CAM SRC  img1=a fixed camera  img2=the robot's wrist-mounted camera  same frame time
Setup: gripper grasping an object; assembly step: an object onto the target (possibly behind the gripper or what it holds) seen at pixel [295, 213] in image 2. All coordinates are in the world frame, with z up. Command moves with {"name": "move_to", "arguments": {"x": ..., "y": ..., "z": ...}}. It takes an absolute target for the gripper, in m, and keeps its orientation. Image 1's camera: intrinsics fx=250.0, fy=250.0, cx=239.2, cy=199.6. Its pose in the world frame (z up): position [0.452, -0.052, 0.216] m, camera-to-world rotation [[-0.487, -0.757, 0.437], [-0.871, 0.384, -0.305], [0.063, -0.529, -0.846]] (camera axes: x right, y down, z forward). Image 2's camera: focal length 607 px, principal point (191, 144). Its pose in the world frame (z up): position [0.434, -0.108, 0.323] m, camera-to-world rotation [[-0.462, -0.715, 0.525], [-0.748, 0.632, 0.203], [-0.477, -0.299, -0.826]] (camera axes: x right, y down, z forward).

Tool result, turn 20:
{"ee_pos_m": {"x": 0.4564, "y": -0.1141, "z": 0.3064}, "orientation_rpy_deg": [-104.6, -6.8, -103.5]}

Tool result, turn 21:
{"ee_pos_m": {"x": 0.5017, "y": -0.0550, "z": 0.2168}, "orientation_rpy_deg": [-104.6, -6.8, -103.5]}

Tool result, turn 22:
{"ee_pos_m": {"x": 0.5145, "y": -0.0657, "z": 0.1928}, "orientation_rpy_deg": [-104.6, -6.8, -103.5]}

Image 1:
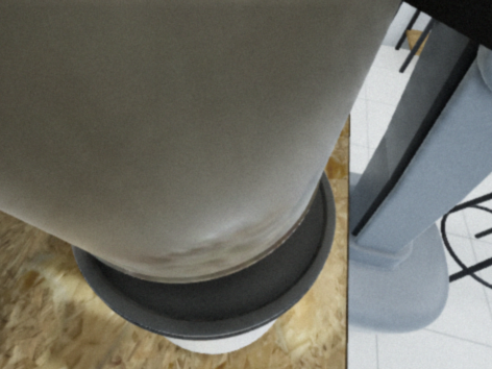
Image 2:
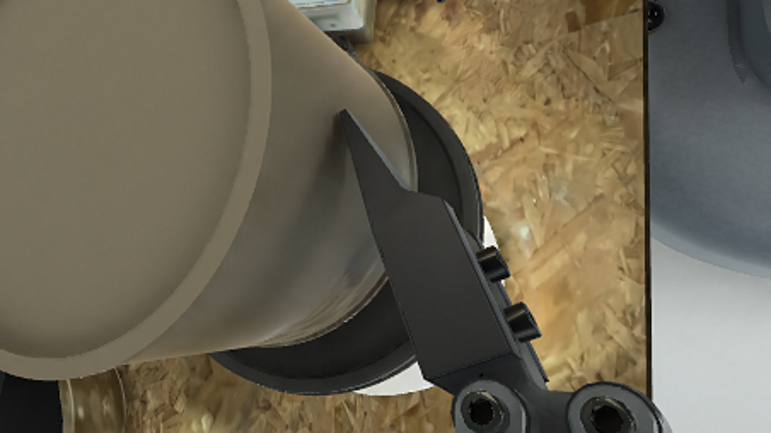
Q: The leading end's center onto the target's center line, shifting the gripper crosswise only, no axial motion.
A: {"name": "move_to", "arguments": {"x": 0.5048, "y": -0.0676, "z": 0.1928}}
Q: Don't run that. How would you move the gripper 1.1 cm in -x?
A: {"name": "move_to", "arguments": {"x": 0.5035, "y": -0.0657, "z": 0.1928}}
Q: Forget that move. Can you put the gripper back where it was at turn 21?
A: {"name": "move_to", "arguments": {"x": 0.5017, "y": -0.0550, "z": 0.2168}}
